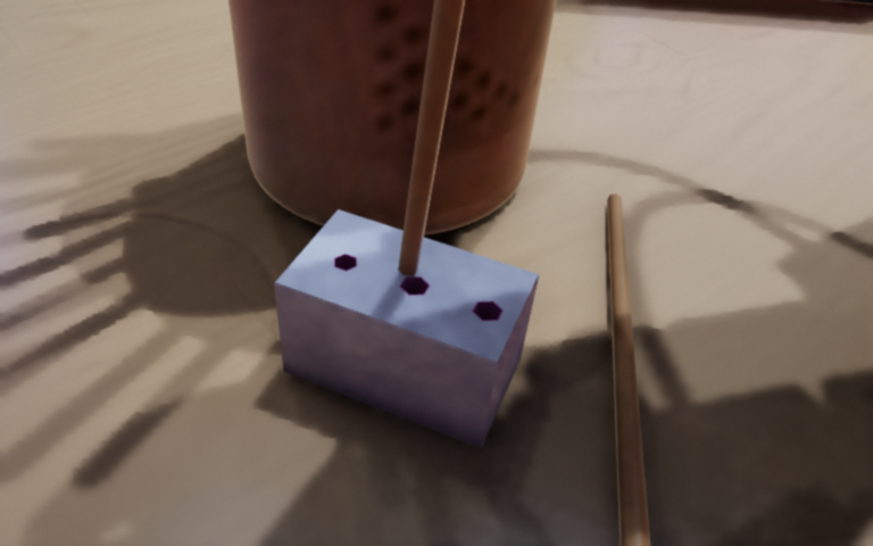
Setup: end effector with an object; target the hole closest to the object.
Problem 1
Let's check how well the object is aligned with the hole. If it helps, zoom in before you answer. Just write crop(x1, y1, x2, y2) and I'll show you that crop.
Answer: crop(350, 190, 470, 310)
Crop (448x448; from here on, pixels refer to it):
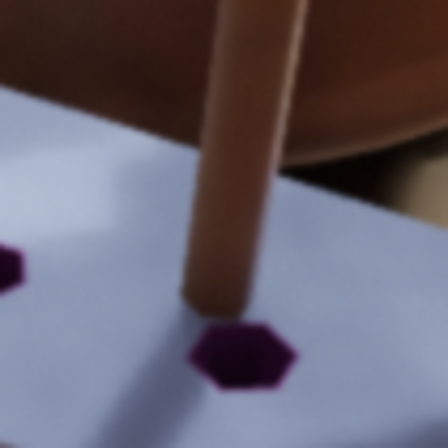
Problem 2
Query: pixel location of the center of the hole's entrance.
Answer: [243, 356]
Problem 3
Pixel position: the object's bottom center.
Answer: [217, 297]
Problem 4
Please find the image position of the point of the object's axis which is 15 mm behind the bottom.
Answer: [246, 109]
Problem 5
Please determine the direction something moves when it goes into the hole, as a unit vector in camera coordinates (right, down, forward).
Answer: [-0.07, 0.73, 0.68]
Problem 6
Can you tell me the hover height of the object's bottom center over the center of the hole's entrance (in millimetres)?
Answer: 0.8 mm
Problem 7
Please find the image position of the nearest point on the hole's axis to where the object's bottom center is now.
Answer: [244, 347]
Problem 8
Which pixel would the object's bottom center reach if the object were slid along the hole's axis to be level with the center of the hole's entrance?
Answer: [216, 306]
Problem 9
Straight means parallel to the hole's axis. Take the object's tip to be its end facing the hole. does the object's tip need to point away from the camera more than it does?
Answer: yes
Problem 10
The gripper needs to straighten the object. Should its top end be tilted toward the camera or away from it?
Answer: toward
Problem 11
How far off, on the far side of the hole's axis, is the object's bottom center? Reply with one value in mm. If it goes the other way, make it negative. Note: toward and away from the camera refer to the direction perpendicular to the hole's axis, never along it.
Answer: 4.5
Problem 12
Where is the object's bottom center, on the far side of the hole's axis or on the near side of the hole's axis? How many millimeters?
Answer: far side, 4.5 mm
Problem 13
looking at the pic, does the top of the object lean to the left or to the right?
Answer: right
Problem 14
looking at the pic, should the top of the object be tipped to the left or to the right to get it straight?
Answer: left
